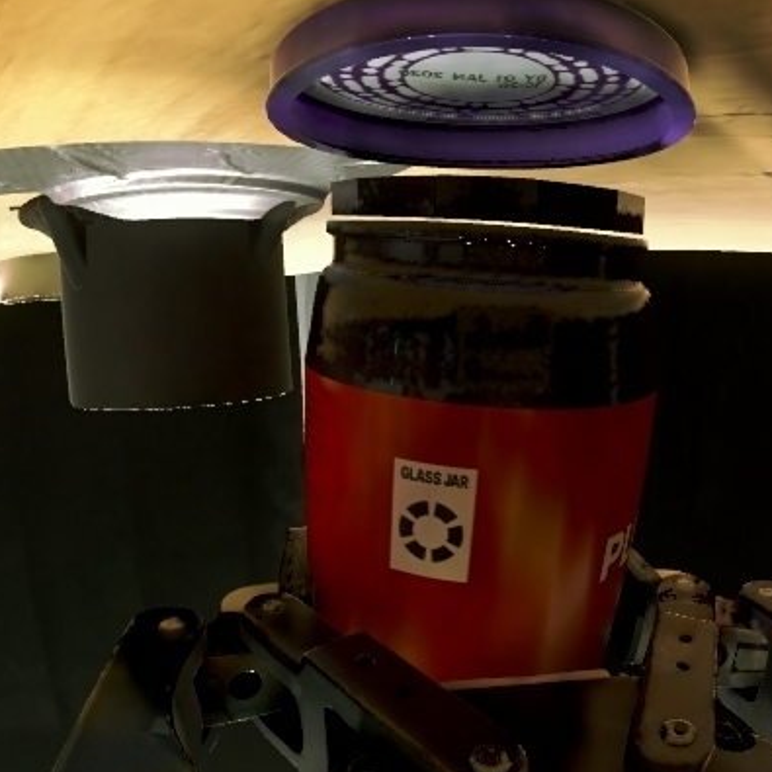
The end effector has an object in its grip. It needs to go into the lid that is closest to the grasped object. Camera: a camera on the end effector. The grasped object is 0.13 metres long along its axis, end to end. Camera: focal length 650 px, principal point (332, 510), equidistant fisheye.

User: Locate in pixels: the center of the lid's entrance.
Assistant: (480, 119)
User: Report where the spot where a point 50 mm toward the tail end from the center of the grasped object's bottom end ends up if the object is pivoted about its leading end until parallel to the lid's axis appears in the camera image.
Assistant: (486, 436)
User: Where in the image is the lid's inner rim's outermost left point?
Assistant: (295, 128)
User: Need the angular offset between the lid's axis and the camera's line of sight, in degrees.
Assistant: 73°
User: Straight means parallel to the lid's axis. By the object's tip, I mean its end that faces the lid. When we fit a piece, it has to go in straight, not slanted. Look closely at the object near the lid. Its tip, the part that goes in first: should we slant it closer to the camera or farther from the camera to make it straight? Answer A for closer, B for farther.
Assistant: B
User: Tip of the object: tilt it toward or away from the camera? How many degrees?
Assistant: Away, 8°
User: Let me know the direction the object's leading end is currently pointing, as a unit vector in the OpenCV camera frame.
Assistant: [-0.01, -0.90, -0.43]
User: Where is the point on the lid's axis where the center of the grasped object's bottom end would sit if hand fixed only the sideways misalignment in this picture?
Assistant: (481, 152)
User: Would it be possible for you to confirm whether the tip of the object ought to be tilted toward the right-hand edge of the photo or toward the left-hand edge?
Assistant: It ought to be tilted toward the left-hand edge.
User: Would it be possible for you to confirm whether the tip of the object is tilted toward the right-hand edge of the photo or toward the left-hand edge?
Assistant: It is tilted toward the right-hand edge.
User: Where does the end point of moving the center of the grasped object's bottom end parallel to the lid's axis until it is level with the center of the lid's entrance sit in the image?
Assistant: (487, 155)
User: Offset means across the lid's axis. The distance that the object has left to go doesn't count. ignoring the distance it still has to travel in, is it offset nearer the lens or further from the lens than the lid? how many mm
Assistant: further from the lens, 24.1 mm
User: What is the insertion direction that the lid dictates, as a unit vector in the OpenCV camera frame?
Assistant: [-0.01, -0.96, -0.29]
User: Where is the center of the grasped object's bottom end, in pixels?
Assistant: (488, 182)
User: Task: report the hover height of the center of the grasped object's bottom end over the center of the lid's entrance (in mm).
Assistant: 5.6 mm
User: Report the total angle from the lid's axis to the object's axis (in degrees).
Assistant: 8°
